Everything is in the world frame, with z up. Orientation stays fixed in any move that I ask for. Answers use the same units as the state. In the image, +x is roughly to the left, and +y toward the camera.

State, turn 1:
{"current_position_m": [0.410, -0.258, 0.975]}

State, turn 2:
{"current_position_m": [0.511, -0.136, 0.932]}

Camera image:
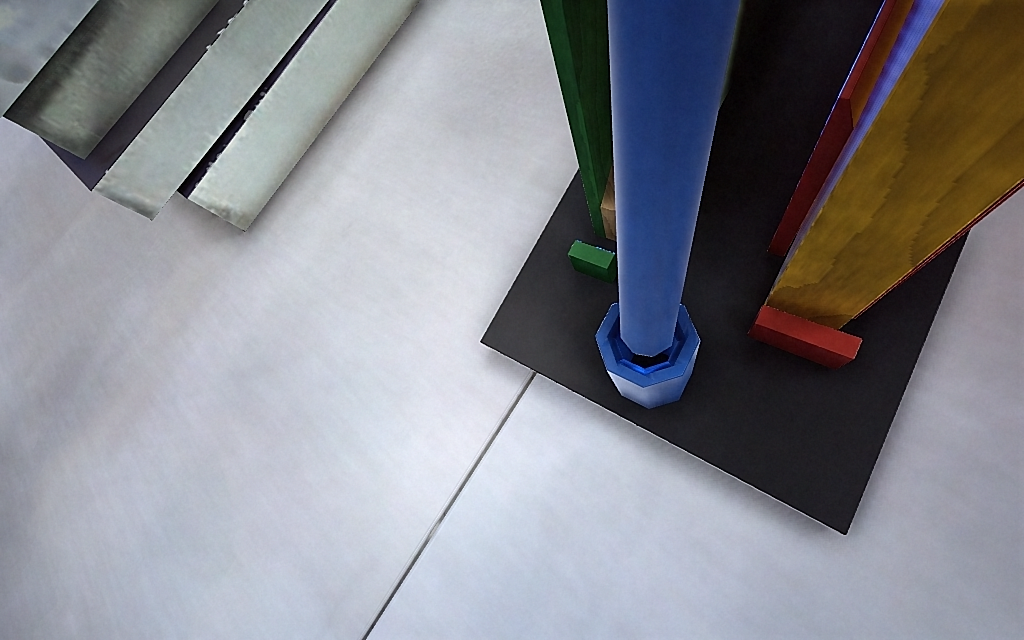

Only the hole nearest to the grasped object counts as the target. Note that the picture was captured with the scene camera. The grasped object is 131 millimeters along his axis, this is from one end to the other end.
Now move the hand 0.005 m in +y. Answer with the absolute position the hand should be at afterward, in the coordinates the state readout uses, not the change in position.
[0.511, -0.131, 0.932]
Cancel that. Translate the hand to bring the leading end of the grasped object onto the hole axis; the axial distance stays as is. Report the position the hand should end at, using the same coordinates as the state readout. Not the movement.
[0.511, -0.137, 0.932]
